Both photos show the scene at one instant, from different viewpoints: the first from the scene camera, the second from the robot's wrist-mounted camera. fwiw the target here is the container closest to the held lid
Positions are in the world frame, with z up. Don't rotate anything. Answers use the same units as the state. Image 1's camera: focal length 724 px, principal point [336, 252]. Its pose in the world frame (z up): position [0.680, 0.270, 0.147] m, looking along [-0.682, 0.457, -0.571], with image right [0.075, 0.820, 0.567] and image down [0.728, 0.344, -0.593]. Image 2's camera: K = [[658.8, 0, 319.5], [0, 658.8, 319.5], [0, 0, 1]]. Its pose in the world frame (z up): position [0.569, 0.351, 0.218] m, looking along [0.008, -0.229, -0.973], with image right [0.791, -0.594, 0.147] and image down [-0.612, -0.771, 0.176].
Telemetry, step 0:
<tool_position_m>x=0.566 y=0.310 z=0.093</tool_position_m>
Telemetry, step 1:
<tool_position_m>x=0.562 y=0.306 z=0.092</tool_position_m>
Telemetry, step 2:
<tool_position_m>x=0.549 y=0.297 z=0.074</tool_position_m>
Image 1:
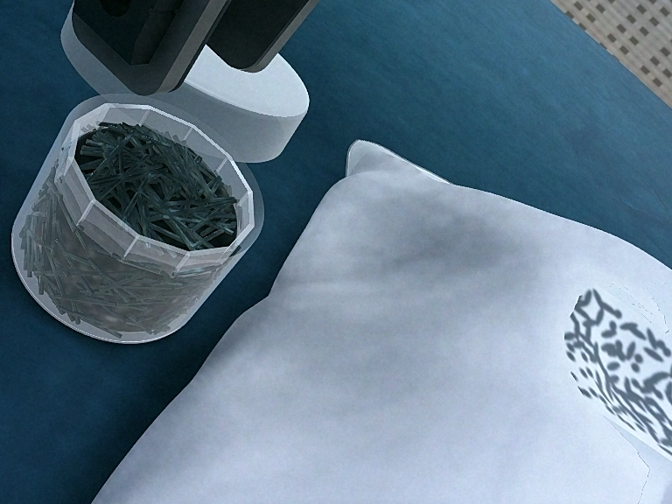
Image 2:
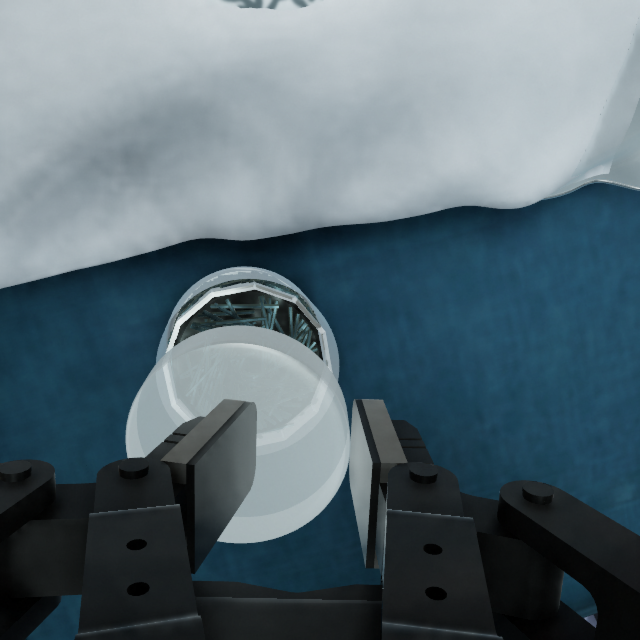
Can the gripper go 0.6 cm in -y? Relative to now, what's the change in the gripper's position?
x=0.000 y=-0.006 z=0.000
